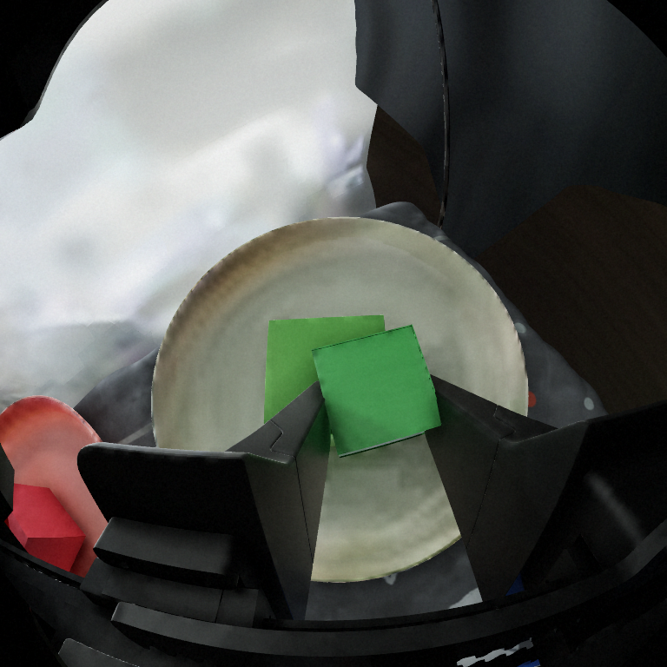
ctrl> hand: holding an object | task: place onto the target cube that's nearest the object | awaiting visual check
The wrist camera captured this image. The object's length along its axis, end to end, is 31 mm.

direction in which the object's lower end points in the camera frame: [0.03, 0.38, 0.92]

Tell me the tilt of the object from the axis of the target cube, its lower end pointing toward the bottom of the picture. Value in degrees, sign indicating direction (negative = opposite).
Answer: -2
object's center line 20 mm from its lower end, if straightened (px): (371, 392)
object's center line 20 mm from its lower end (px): (375, 394)
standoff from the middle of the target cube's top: 5.4 mm
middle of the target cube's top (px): (325, 372)

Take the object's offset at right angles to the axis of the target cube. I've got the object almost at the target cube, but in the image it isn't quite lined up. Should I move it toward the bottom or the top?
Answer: top

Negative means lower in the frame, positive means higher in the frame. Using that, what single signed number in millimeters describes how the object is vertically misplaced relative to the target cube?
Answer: -15.1 mm
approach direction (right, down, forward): [0.08, 0.41, 0.91]

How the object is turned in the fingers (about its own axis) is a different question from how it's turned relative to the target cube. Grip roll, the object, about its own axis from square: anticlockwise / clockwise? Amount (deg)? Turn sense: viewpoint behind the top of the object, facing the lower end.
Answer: 12 deg anticlockwise
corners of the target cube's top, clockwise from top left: (268, 319), (384, 313), (392, 432), (262, 435)
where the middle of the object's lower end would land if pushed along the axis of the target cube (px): (370, 409)

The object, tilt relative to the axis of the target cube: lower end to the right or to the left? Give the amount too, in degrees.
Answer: 3 deg left

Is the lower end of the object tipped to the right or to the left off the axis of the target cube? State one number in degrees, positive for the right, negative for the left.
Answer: -3

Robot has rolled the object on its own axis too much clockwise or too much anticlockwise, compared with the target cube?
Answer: anticlockwise

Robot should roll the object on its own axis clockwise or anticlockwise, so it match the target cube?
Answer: clockwise

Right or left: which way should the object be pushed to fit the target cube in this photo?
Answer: It should be pushed to the left.
